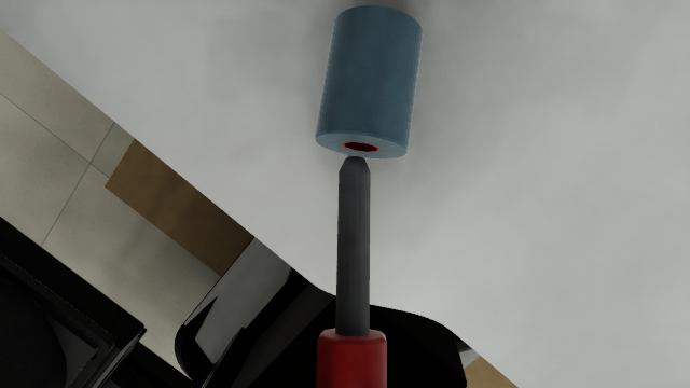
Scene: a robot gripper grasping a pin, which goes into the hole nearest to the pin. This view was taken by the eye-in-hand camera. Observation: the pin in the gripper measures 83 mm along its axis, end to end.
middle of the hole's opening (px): [360, 147]
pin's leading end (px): [355, 158]
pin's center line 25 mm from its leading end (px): [353, 255]
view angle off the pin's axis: 75.1°
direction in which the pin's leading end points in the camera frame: [0.02, -0.99, 0.16]
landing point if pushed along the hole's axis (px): [357, 143]
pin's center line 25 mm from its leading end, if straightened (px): [340, 254]

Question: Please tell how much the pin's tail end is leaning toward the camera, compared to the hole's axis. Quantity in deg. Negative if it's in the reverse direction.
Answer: 3.3

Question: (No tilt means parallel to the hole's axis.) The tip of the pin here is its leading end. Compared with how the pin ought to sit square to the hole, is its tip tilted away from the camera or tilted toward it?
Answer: Away from the camera

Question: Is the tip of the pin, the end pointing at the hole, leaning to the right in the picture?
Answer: No

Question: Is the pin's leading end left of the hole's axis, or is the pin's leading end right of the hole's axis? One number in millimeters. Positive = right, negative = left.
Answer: -1.1

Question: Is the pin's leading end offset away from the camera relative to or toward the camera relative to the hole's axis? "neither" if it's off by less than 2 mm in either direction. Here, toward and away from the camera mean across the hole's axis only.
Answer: toward

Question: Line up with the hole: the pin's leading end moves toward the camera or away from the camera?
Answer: away
